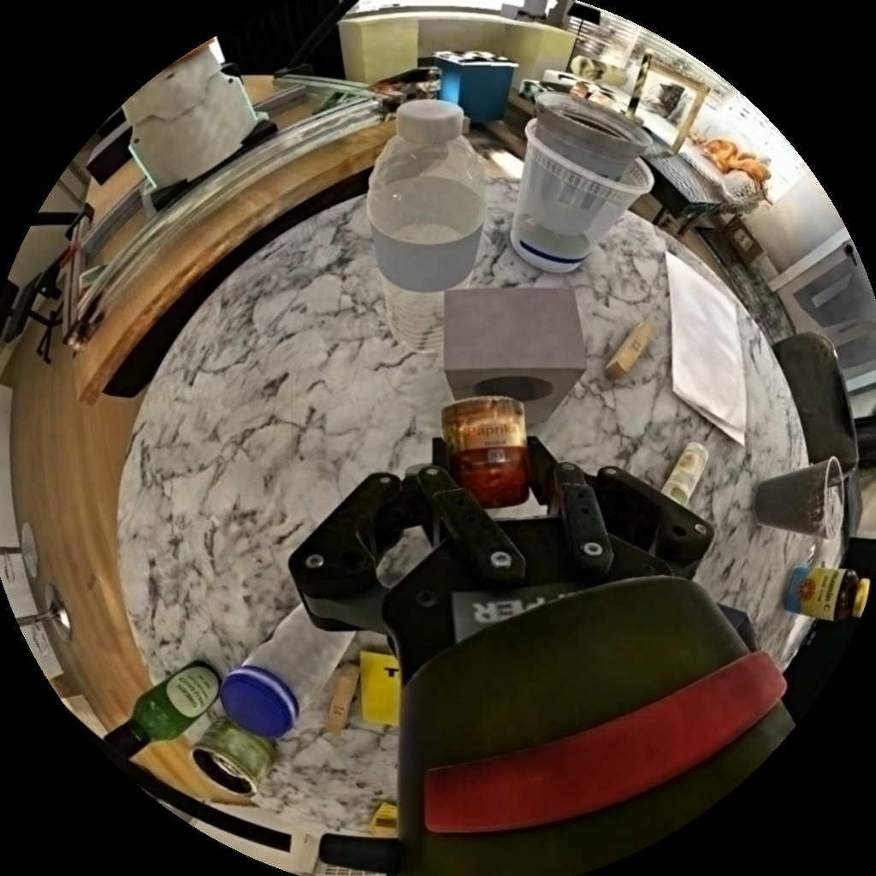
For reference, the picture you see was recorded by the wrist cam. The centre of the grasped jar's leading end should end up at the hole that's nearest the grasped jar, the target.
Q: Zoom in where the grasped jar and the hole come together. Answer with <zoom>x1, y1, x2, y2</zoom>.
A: <zoom>360, 330, 610, 580</zoom>
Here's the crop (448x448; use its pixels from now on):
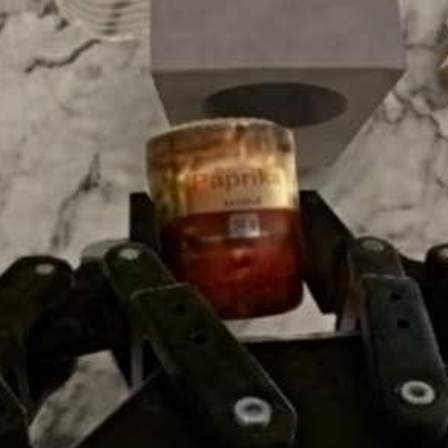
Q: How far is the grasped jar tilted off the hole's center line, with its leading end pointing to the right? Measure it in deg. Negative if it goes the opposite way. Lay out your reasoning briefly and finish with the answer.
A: Leading end at (217, 131)
50 mm back along its center line: (231, 299)
If it were straight, that would be at (217, 299)
The difference has a component of 13.2 px to the right
At about 3.42 px/mm, that's 13.2 / 3.42 = 3.9 mm
Its tail end leans asin(3.9 / 50) = 4° that way, so its leading end points to the left
So: -4
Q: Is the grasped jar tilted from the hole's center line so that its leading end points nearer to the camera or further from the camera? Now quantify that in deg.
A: Nearer, 3 deg
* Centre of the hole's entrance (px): (273, 109)
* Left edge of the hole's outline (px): (197, 111)
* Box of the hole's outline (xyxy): [197, 82, 348, 129]
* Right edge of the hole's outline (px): (348, 107)
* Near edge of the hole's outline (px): (276, 82)
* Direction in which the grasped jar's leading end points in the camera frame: [-0.07, -0.99, 0.13]
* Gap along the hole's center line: 7.2 mm
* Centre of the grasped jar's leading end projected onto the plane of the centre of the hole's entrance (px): (216, 109)
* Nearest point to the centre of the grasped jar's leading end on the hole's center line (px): (274, 131)
